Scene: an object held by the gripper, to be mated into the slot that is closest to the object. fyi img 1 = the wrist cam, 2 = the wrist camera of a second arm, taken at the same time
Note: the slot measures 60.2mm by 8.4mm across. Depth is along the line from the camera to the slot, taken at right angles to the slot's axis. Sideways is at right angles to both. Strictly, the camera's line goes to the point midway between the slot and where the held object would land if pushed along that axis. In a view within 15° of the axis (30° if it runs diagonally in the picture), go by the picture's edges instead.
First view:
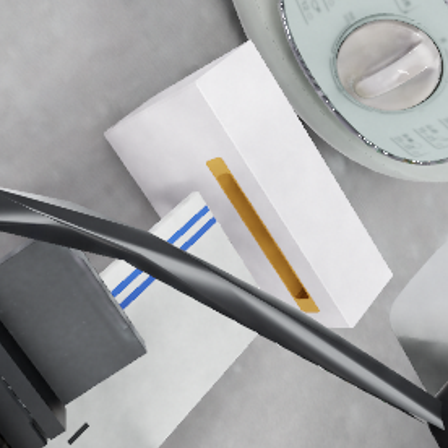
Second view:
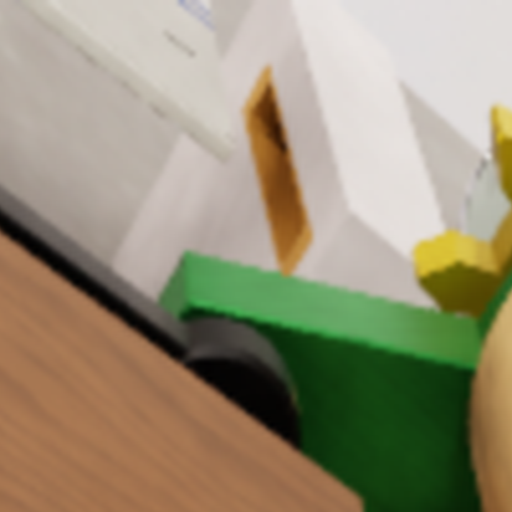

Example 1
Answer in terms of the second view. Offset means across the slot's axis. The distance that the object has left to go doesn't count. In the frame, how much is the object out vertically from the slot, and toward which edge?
5.4 mm, toward the top edge

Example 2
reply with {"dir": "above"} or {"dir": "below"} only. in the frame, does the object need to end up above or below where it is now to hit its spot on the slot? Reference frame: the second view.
{"dir": "below"}

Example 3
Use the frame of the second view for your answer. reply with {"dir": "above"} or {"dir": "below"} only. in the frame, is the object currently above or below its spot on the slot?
{"dir": "above"}
